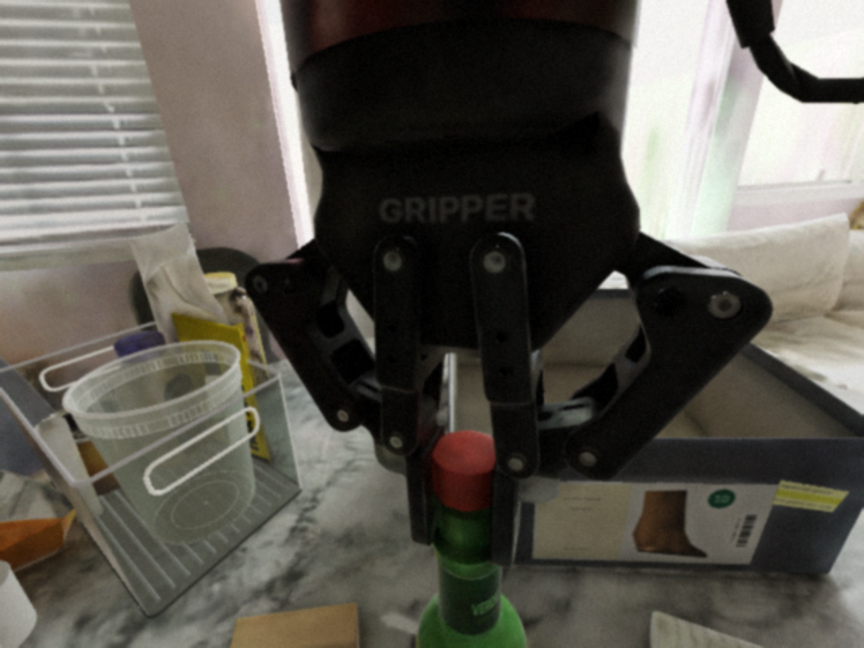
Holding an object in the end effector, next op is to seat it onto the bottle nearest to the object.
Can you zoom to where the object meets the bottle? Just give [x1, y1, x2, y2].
[400, 420, 540, 560]
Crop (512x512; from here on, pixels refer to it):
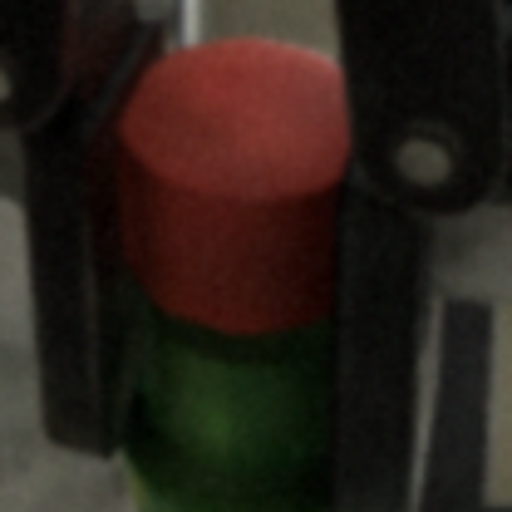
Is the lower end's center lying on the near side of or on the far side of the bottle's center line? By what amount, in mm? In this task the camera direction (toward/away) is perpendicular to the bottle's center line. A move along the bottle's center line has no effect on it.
Far side, 0.4 mm
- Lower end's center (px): (247, 237)
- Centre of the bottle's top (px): (249, 275)
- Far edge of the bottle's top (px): (249, 195)
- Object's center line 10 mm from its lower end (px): (245, 151)
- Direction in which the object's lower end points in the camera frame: [0.06, 0.94, 0.35]
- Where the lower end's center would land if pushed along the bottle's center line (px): (248, 271)
